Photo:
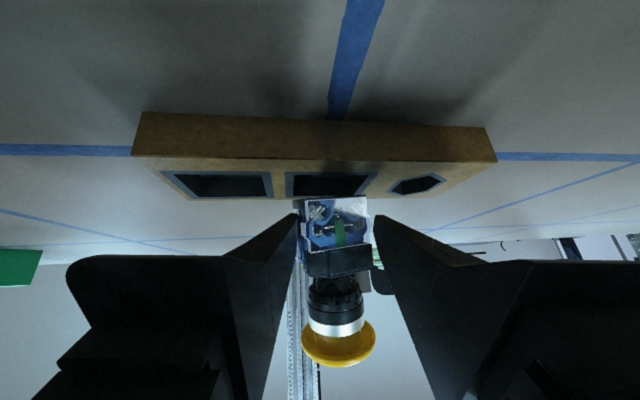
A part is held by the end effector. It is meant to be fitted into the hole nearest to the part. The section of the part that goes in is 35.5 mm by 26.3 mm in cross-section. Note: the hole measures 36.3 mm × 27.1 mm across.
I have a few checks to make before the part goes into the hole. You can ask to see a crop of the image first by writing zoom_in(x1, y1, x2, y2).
zoom_in(120, 30, 480, 390)
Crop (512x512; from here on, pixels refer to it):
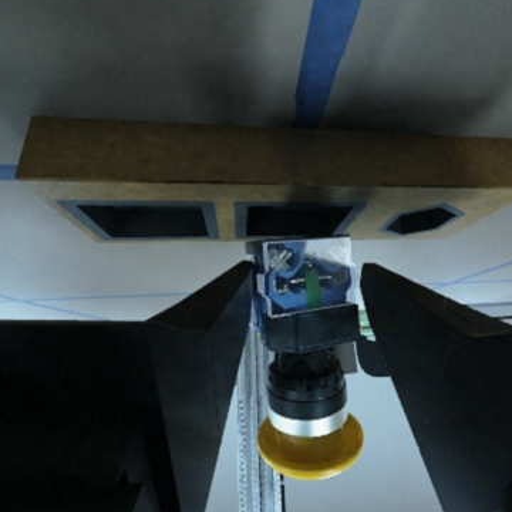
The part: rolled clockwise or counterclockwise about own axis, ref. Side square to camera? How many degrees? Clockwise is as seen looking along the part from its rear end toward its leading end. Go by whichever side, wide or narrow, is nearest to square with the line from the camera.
clockwise, 23°
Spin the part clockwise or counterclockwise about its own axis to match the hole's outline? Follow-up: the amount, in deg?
counterclockwise, 11°
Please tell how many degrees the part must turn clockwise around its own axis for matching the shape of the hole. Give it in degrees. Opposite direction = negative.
-11
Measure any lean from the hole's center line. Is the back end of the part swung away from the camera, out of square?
Yes
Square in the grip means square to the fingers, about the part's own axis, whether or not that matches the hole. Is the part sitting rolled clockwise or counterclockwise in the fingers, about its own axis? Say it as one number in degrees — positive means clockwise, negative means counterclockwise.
+19
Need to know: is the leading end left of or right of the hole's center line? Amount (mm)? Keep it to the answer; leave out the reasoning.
left, 0.6 mm
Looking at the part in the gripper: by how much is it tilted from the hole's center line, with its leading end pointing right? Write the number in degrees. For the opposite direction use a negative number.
+1
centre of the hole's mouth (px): (295, 222)
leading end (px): (294, 238)
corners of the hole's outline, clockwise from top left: (247, 206), (353, 206), (331, 235), (245, 236)
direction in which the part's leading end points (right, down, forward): [-0.07, -1.00, 0.01]
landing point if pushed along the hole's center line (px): (293, 223)
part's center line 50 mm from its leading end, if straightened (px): (307, 387)
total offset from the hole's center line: 0.7 mm
